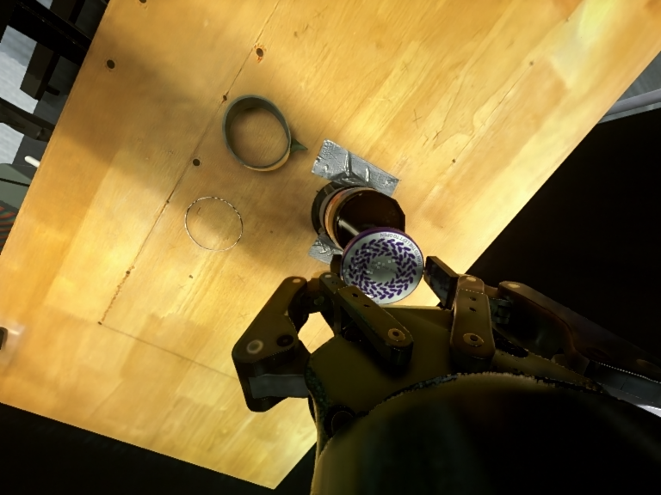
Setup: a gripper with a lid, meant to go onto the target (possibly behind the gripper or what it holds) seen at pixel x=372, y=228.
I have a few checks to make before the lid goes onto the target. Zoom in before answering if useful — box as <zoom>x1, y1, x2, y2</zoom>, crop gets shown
<zoom>300, 150, 500, 350</zoom>
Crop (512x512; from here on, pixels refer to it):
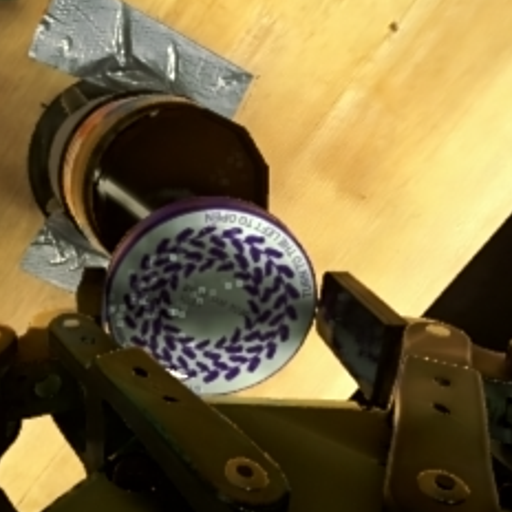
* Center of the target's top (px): (185, 199)
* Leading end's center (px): (204, 295)
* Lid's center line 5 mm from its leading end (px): (207, 302)
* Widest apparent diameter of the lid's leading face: 209 px
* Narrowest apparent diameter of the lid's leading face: 186 px
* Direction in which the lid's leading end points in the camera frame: [0.07, -0.31, 0.95]
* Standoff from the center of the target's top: 13.9 mm
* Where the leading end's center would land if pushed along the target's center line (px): (191, 282)
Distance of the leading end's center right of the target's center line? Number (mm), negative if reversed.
3.7
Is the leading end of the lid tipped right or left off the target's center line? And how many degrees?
9° right
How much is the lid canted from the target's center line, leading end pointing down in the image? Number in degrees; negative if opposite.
-4
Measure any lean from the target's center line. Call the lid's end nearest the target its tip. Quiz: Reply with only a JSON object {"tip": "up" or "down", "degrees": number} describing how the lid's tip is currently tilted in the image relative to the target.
{"tip": "up", "degrees": 4}
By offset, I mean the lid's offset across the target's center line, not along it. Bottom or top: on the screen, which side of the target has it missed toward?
bottom
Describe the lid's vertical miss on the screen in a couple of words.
Too far down
